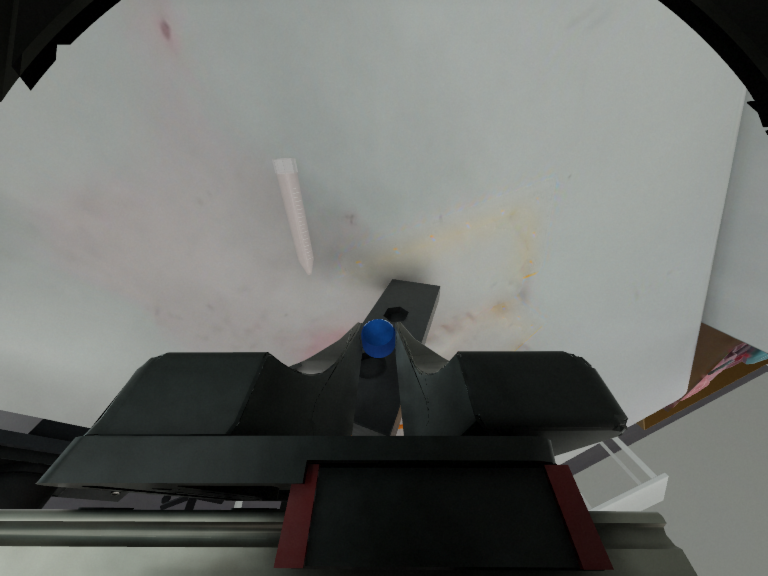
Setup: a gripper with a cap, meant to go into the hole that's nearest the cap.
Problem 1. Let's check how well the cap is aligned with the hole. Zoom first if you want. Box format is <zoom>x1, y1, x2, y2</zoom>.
<zoom>320, 310, 420, 410</zoom>
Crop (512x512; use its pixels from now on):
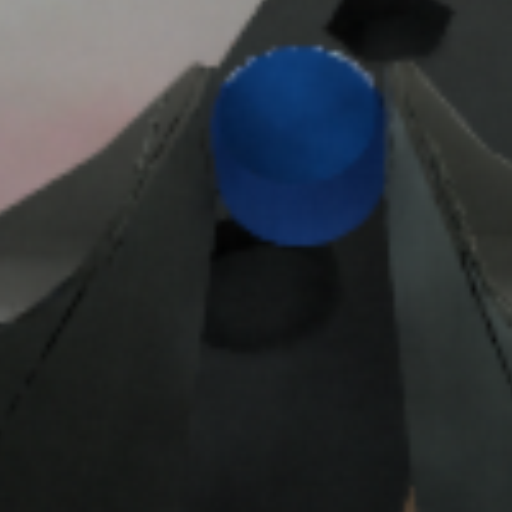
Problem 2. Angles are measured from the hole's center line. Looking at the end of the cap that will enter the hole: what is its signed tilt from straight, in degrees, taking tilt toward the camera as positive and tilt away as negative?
-15°
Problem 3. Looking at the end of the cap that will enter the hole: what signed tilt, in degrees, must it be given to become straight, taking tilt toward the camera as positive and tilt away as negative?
15°
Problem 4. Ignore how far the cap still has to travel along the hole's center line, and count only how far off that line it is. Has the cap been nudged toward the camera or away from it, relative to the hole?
Toward it
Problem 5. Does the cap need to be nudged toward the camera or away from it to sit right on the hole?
Away from it
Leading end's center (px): (301, 165)
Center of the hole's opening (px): (253, 277)
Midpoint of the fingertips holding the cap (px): (296, 52)
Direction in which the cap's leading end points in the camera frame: [0.03, 0.67, 0.74]
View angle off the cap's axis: 29 degrees
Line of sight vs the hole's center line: 40 degrees
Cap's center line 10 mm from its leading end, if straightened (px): (296, 106)
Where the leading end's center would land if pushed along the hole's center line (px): (313, 293)
